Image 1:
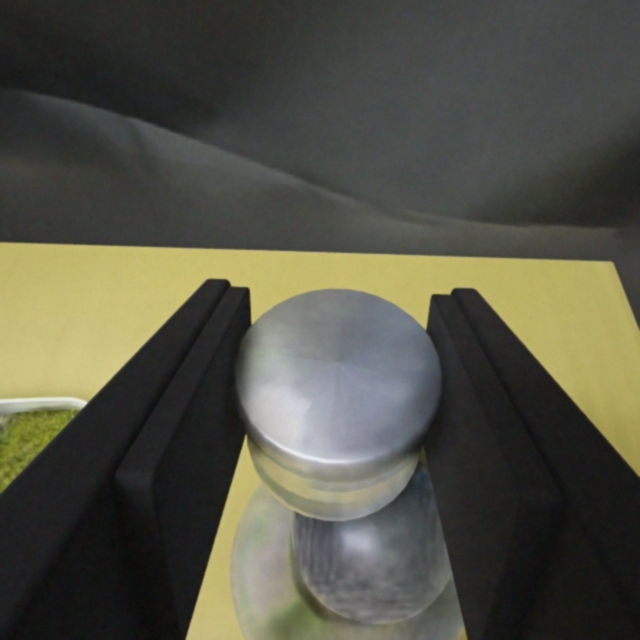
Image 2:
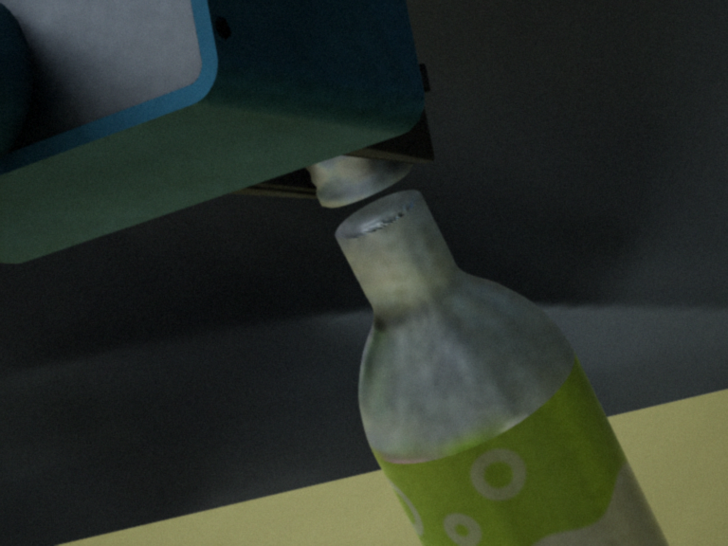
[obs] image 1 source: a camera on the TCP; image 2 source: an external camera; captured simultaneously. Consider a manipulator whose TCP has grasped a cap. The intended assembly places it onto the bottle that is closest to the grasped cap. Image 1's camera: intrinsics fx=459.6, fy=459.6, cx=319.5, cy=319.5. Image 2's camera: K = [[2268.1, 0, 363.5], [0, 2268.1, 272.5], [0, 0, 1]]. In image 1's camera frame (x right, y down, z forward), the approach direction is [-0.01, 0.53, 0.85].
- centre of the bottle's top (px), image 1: (374, 524)
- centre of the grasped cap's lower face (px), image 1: (333, 434)
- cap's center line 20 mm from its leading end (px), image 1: (337, 371)
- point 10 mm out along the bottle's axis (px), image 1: (382, 514)
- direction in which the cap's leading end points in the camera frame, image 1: [0.00, 0.63, 0.78]
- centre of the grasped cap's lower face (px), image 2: (368, 187)
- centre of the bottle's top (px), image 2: (378, 215)
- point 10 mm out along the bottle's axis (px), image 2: (362, 184)
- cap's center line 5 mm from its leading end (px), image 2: (361, 172)
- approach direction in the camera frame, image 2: [0.44, 0.84, 0.32]
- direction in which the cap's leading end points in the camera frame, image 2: [0.41, 0.89, 0.21]
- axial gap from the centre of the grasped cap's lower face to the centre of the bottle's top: 3.8 mm
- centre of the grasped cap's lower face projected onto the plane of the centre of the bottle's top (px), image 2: (374, 199)
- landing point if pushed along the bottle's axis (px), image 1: (332, 441)
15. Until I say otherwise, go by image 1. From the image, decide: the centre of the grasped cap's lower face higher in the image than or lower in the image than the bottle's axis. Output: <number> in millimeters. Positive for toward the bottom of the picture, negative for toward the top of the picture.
-13.8
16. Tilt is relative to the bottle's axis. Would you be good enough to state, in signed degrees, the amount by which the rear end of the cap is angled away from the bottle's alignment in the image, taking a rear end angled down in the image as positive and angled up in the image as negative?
-7°
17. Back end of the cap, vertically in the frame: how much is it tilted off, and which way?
7°, up
